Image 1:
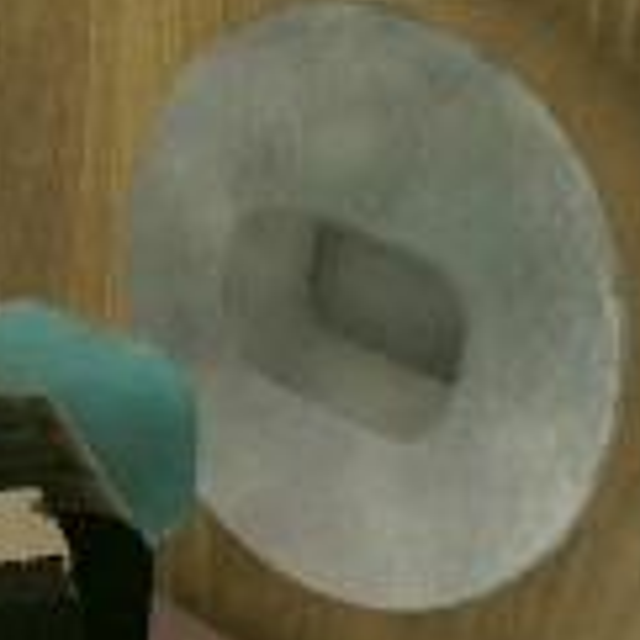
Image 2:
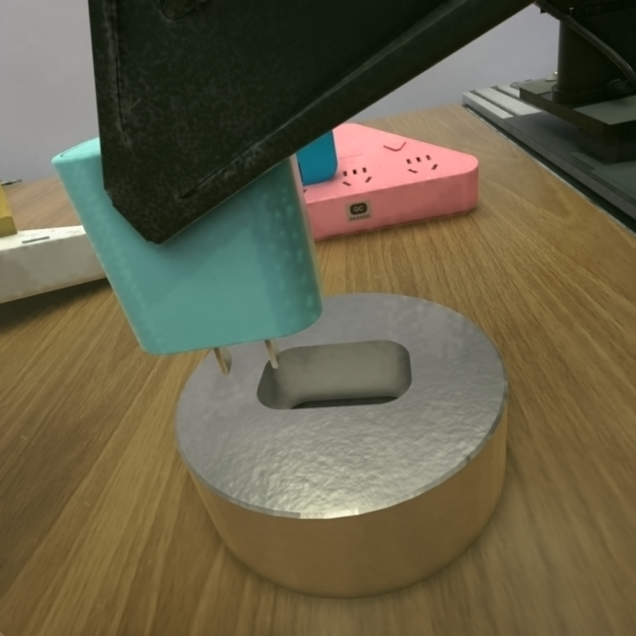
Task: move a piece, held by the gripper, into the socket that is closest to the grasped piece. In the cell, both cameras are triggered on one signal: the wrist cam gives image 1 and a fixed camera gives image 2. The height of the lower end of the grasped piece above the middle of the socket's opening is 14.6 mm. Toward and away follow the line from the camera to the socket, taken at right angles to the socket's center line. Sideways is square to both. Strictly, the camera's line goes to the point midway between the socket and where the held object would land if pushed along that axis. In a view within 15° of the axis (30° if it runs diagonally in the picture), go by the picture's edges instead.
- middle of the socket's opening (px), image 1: (334, 319)
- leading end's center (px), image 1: (171, 384)
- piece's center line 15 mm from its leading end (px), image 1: (97, 411)
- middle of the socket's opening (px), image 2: (333, 372)
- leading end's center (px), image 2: (253, 366)
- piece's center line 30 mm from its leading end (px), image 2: (217, 260)
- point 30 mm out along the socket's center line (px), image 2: (314, 280)
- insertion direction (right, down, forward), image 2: [0.18, 0.84, 0.51]
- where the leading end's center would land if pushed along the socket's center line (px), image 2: (266, 408)
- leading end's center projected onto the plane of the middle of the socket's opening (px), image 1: (236, 359)
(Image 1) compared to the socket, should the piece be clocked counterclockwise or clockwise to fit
clockwise
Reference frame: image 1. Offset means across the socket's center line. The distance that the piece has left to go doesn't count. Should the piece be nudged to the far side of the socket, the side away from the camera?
No
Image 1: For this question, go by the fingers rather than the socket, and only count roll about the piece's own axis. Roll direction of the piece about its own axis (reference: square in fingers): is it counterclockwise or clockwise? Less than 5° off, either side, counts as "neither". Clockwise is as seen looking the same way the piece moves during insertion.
neither
